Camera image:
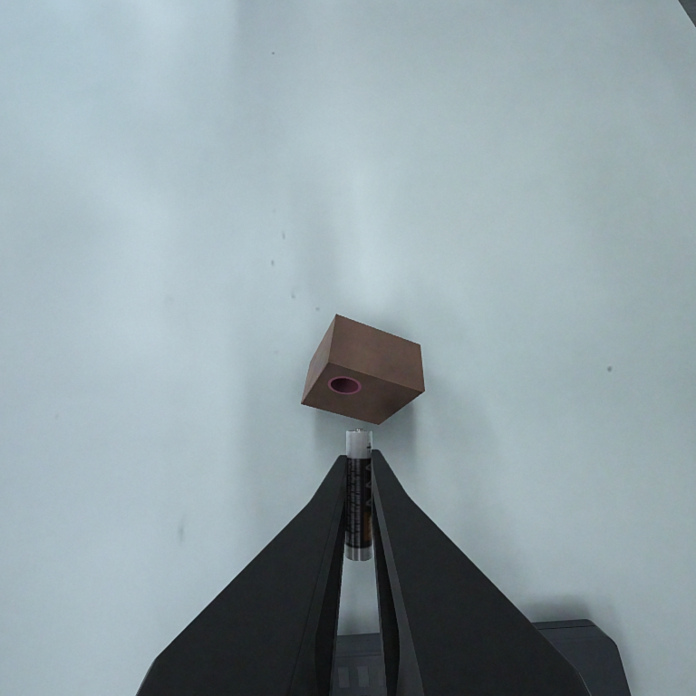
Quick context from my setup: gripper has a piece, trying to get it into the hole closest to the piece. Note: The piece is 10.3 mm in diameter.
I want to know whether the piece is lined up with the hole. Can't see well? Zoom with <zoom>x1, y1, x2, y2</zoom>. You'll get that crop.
<zoom>240, 340, 430, 530</zoom>
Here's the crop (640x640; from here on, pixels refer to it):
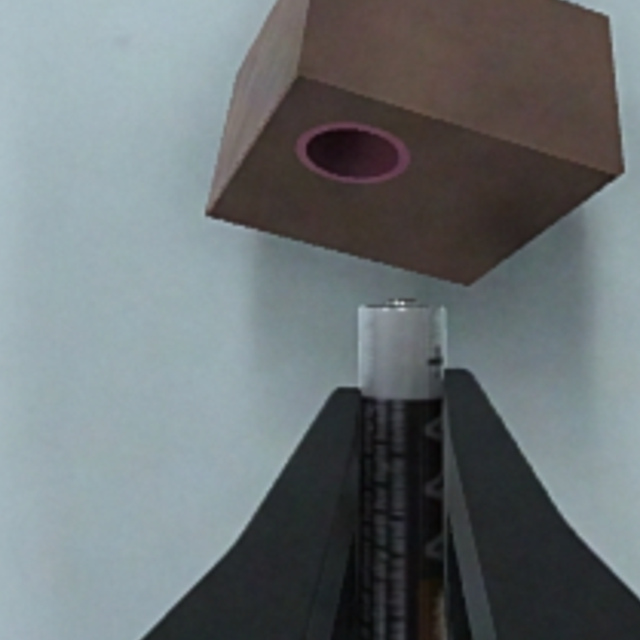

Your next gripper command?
Tilt the piece's back end 5 degrees to the left and 23 degrees nearer to the camera, pivoting on its leading end. Move the piece 7.9 mm to the left and 2.1 mm nearer to the camera. Then guide it straight in.

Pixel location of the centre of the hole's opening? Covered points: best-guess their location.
(352, 154)

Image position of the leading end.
(402, 299)

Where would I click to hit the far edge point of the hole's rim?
(351, 178)

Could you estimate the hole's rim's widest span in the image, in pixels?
94 px

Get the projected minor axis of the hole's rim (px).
49 px

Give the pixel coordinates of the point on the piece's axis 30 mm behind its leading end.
(401, 580)

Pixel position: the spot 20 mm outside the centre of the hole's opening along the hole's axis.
(335, 300)

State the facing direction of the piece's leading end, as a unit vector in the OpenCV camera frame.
[0.01, -0.96, 0.27]

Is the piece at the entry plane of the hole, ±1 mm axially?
No

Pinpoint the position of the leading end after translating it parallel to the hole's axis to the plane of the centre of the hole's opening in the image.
(411, 168)
